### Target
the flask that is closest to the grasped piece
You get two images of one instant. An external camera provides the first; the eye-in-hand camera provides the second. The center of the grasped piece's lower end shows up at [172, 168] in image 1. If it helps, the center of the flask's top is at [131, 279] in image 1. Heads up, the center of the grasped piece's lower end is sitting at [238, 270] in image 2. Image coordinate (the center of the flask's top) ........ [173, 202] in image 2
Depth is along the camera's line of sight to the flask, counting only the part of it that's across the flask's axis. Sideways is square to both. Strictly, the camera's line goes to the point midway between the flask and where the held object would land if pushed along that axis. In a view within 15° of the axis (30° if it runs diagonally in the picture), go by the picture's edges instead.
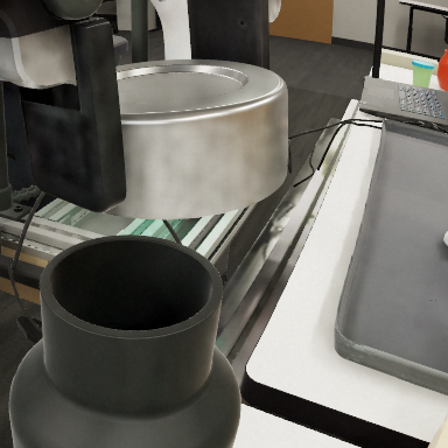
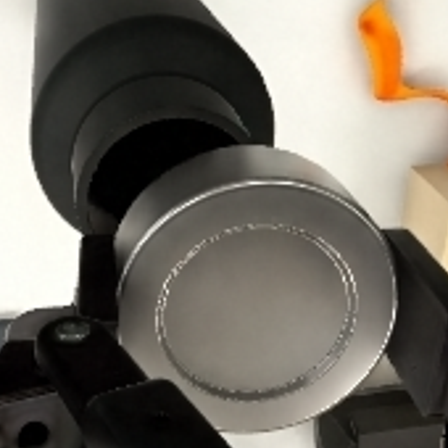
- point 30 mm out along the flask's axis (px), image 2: [192, 260]
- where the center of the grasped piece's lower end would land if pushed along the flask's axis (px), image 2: [214, 214]
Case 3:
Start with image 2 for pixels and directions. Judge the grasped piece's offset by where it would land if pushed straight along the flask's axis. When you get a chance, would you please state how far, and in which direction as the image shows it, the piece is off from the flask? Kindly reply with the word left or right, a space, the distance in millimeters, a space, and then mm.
right 8.4 mm
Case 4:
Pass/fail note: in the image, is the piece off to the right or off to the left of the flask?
Off to the right
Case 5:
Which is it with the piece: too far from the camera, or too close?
Too far from the camera, 7.2 mm.
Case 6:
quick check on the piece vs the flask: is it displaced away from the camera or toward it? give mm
away from the camera, 7.2 mm
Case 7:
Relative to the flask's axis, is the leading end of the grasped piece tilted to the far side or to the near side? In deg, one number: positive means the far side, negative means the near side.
5
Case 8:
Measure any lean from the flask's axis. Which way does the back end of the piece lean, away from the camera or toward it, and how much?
Toward the camera, 5 degrees.
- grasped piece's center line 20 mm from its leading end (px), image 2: [254, 313]
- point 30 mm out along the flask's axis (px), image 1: [133, 172]
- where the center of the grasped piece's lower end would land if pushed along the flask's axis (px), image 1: [167, 269]
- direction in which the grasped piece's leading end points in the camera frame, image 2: [-0.02, -0.43, 0.90]
